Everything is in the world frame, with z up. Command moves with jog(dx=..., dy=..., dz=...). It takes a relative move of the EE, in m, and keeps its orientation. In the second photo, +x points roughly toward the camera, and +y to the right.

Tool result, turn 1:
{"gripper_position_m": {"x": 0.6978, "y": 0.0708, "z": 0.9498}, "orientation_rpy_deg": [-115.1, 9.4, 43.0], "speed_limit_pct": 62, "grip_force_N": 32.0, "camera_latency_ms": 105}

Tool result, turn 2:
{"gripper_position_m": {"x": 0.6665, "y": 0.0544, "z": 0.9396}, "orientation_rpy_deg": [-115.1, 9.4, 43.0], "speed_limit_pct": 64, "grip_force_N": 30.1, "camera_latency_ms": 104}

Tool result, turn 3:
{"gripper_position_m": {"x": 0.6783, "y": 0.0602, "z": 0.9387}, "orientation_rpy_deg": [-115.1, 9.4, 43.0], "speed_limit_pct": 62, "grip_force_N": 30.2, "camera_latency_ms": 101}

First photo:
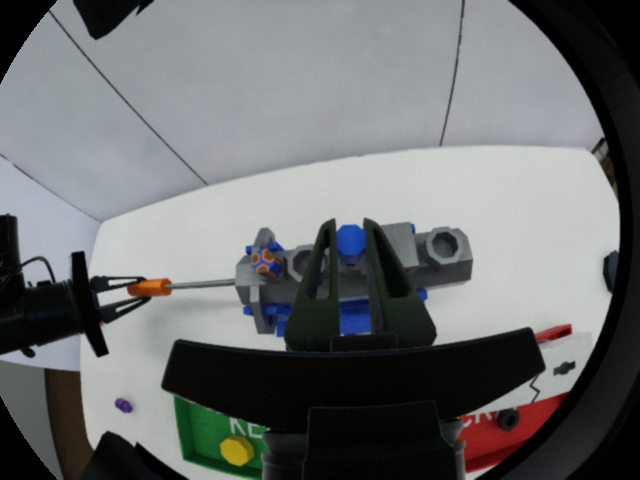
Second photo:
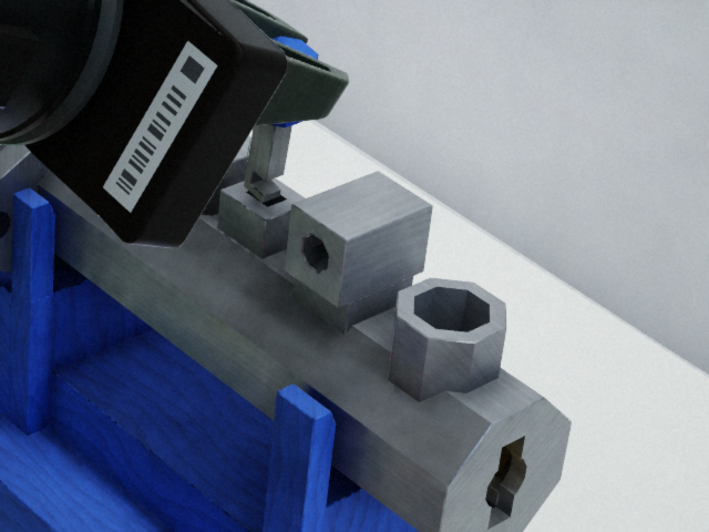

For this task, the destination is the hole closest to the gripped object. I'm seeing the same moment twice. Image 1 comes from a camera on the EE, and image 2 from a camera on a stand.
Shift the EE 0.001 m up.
jog(dx=0.0000, dy=0.0000, dz=0.0010)
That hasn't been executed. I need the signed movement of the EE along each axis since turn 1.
{"x": -0.0195, "y": -0.0106, "z": -0.0111}
